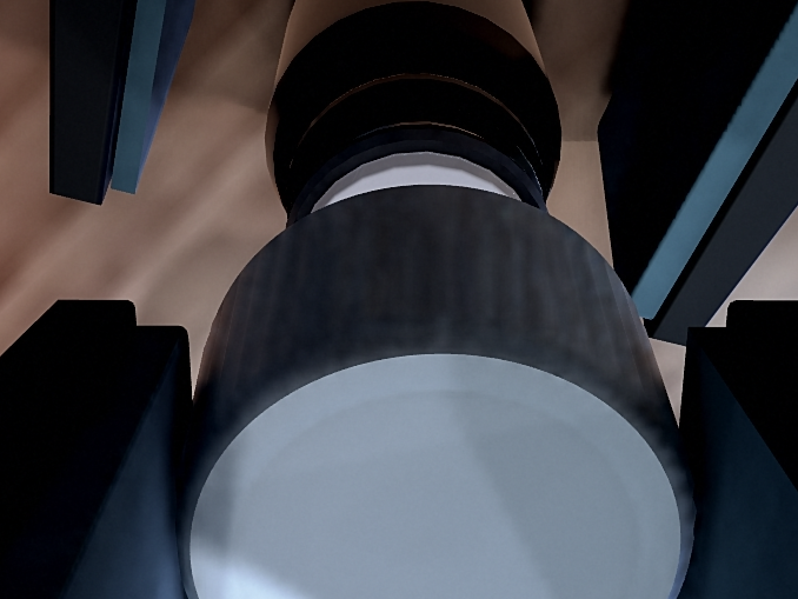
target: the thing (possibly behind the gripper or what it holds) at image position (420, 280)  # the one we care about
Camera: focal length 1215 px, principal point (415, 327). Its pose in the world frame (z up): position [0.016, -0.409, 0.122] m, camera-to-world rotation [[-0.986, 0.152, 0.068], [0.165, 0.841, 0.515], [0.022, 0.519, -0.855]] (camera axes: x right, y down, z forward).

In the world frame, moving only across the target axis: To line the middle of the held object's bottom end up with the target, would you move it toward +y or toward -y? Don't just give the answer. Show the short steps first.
Move to the right ≈ 0.0 mm, along [-0.99, 0.12, 0.00]
Move away from the viewer ≈ -1.6 mm, along [0.12, 0.99, 0.00]
y: 0.0 × 0.12 + -1.6 × 0.99 = -1.6 mm
=> -y

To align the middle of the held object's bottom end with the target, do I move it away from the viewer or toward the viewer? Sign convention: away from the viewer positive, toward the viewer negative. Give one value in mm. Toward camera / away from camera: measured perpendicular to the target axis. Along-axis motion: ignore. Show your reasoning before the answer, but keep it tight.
Leading end at (426, 387), target at (420, 280)
Gap along the axis ≈ 10.6 mm
Pushed straight on, it lands at (421, 301)
Its miss has a component of 20.7 px away from the viewer
Scale that way ≈ 12.71 px/mm
Offset = 20.7 / 12.71 = 1.6 mm
=> -1.6

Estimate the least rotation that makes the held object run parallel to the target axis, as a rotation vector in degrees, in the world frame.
[-1, 0, 0]

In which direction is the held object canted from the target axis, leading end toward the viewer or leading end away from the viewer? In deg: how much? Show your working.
If it were straight, the held object would be seen about 34° from end-on
It's seen about 33° from end-on
Its tail end leans 34 - 33 = 1° toward the viewer, so its leading end points away from the viewer
=> away, 1°

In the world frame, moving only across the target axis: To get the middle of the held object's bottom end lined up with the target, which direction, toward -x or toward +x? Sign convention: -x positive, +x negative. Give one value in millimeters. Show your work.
Move to the right ≈ 0.0 mm, along [-0.99, 0.12, 0.00]
Move away from the viewer ≈ -1.6 mm, along [0.12, 0.99, 0.00]
x: 0.0 × -0.99 + -1.6 × 0.12 = -0.2 mm
=> 0.2

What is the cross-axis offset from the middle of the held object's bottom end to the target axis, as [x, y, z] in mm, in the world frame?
[-0.2, -1.6, 0.0]

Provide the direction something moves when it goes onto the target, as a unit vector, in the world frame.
[0.00, 0.00, -1.00]
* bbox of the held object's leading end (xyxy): [202, 181, 647, 558]
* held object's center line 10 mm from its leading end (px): (431, 488)
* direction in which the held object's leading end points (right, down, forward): [-0.02, -0.50, 0.86]
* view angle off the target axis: 29°
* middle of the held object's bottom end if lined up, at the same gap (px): (424, 365)
